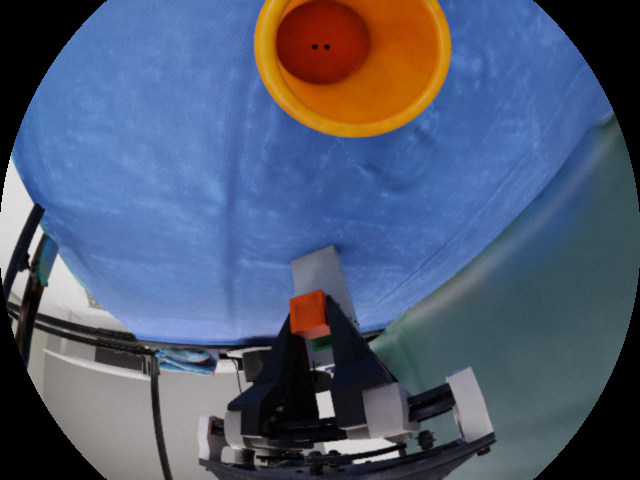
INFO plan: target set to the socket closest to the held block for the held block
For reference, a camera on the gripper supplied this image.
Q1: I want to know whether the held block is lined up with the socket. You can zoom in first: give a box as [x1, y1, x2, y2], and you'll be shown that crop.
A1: [280, 280, 380, 380]
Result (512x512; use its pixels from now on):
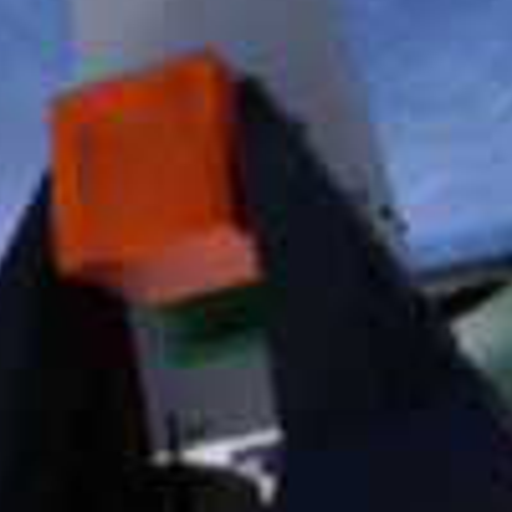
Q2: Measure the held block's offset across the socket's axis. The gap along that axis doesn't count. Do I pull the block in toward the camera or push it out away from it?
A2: Push it out away from the camera, 3.5 mm.
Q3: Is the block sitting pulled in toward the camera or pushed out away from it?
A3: Pulled in toward the camera, 3.5 mm.
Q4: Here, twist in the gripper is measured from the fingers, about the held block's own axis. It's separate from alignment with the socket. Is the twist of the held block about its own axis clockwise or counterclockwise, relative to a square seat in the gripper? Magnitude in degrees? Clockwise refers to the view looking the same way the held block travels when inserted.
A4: Clockwise, 5 degrees
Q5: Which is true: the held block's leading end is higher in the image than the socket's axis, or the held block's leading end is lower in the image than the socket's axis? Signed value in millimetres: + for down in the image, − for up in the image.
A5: -5.3
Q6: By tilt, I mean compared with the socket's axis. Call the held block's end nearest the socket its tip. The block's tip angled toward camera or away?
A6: toward
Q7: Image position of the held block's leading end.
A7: [215, 206]
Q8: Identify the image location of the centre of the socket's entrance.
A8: [243, 256]
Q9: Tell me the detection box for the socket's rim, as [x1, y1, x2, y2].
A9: [158, 163, 335, 348]
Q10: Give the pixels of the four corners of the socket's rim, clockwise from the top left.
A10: [158, 205], [299, 163], [335, 309], [185, 348]
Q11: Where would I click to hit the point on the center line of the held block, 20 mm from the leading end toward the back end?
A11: [149, 168]
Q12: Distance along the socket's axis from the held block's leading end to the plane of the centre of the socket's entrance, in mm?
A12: 27.5 mm
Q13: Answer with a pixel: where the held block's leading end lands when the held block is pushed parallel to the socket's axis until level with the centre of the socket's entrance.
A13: [274, 236]
